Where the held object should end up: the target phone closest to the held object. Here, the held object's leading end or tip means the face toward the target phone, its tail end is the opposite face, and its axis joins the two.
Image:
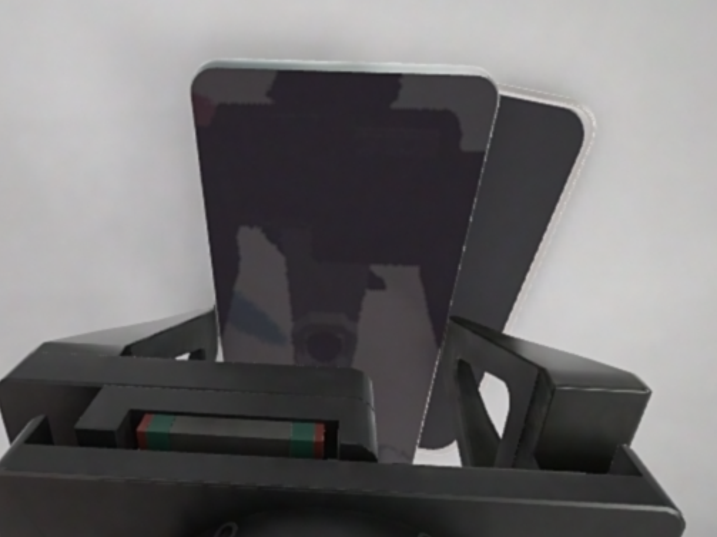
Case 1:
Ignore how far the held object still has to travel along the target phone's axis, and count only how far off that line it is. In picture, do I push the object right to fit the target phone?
Yes
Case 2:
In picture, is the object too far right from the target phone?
No
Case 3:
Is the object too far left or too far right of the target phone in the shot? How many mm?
Left, 32.7 mm
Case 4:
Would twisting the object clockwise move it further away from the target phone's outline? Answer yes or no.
No
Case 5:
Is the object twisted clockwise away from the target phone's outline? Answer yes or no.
No
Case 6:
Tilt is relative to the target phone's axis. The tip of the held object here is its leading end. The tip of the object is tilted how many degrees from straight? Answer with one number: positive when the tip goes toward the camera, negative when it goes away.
+9°
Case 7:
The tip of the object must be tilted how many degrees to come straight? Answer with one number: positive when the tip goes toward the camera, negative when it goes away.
-9°
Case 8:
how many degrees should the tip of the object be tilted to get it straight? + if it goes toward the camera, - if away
-9°
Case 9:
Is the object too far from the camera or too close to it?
Too close to the camera, by 6.8 mm.
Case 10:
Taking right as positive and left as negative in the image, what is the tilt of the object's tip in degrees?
2°
